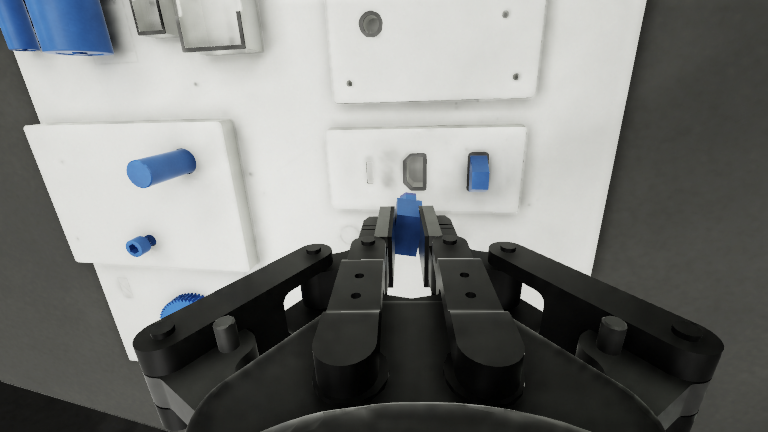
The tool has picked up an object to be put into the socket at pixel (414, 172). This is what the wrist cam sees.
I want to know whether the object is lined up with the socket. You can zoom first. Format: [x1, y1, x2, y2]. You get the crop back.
[350, 130, 480, 260]
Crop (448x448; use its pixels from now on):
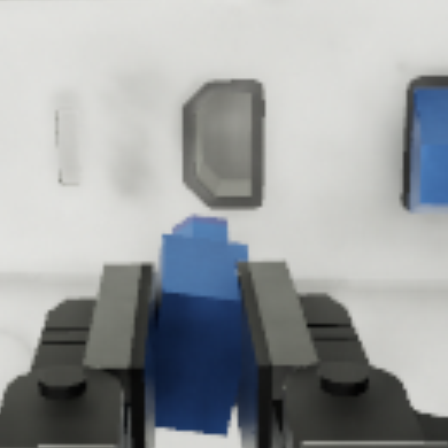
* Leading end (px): (191,268)
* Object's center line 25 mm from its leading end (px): (195,356)
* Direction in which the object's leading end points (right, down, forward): [0.03, -0.49, 0.87]
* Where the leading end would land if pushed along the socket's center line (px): (212,203)
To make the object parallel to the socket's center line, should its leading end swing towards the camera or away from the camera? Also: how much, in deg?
Away, 6°
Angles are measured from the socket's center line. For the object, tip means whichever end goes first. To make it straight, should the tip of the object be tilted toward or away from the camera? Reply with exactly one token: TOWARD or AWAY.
AWAY
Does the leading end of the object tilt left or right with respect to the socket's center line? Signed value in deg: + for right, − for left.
-10
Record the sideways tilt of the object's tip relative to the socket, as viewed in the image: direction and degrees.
Left, 10°
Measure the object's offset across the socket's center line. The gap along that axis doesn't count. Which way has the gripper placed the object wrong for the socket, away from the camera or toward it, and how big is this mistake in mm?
Away from the camera, 10.6 mm.
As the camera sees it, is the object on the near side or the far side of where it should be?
the far side
